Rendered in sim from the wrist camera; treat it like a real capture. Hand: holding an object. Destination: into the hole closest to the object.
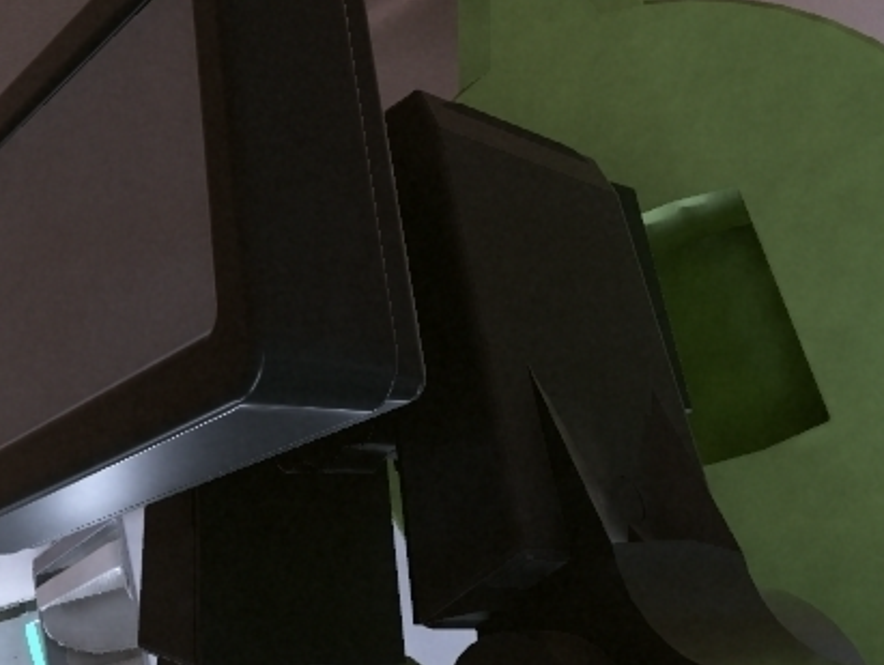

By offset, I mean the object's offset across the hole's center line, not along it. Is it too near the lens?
No
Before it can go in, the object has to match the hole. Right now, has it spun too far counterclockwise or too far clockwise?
clockwise
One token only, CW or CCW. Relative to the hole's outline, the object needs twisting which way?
CCW
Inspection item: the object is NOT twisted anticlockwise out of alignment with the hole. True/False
True
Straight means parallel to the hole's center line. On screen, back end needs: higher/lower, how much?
Lower, 3°
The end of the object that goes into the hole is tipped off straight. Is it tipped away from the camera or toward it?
toward
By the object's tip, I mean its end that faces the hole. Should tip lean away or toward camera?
away
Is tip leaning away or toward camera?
toward
